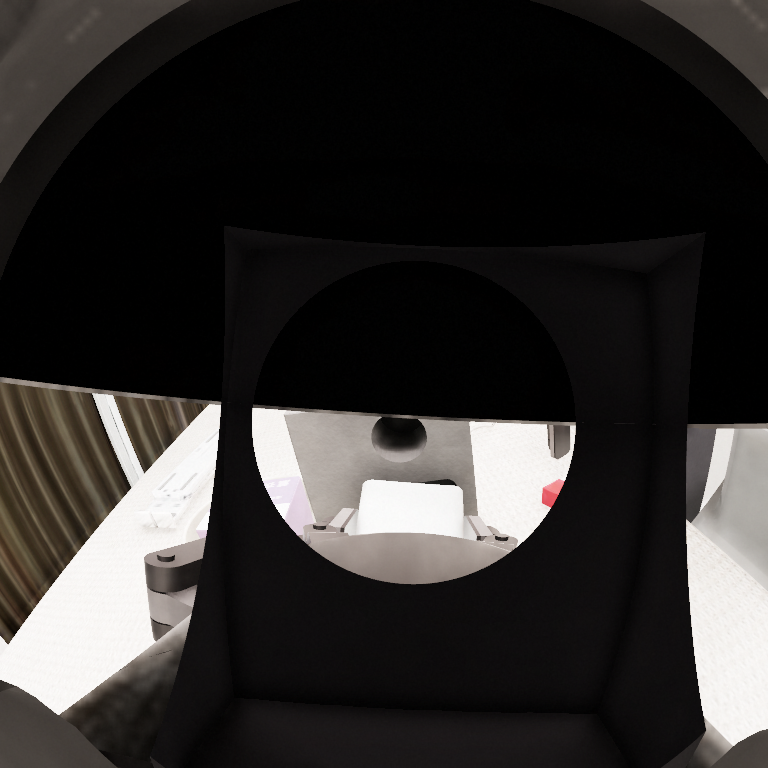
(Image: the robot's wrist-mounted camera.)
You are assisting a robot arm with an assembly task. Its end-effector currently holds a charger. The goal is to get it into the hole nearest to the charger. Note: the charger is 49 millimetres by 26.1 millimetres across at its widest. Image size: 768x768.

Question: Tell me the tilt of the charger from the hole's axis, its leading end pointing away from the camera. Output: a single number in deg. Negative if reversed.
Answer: -24
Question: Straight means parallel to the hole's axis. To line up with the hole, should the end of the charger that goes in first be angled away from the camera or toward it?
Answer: away
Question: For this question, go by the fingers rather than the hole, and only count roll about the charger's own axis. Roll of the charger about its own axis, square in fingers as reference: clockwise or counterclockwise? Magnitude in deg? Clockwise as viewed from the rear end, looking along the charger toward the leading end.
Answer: 1° clockwise
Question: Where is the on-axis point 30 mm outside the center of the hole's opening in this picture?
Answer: (409, 541)
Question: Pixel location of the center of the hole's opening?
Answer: (411, 505)
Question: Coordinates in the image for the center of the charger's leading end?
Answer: (411, 496)
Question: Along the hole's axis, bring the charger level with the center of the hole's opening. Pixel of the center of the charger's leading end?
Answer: (412, 490)
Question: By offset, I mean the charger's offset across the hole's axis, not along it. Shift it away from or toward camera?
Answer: Away
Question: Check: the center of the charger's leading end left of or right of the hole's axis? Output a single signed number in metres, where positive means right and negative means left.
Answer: 0.000
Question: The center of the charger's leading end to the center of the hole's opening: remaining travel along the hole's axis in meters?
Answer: 0.006 m
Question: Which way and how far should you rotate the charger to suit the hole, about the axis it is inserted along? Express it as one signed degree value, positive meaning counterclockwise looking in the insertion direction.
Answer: +13°
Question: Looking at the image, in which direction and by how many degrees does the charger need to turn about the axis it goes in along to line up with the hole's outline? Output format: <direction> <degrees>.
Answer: counterclockwise 13
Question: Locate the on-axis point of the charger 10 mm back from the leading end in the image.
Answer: (410, 513)
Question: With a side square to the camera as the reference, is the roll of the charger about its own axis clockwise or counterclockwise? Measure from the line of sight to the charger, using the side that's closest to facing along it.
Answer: clockwise
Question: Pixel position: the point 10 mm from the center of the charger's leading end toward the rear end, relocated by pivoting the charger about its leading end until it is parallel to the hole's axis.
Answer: (411, 508)
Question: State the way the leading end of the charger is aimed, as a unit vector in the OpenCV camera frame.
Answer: [0.10, -0.66, 0.75]
